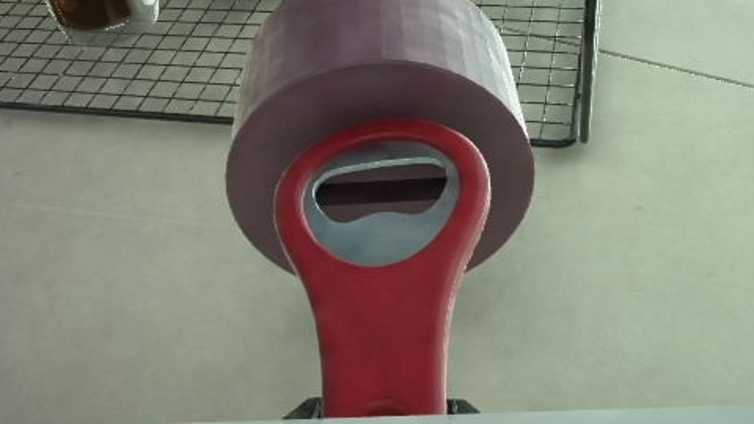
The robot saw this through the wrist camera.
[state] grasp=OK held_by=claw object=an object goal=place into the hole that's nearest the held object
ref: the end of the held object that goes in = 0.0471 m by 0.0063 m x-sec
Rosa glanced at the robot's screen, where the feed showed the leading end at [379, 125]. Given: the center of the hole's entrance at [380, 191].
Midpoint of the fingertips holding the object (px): [386, 411]
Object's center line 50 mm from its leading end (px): [382, 285]
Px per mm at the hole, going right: 3.9
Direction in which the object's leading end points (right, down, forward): [0.00, -0.68, 0.73]
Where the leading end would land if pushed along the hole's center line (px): [379, 123]
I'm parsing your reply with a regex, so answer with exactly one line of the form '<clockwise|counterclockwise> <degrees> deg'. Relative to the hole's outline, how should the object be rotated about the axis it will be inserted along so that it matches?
clockwise 6 deg
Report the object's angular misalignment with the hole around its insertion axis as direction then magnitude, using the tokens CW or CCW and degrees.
CCW 6
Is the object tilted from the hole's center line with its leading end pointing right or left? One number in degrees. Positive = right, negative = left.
1
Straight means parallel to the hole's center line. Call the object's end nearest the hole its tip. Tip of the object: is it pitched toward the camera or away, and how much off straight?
Toward, 2°
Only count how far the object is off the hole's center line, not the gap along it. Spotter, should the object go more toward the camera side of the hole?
No
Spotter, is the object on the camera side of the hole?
Yes
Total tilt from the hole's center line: 2 degrees
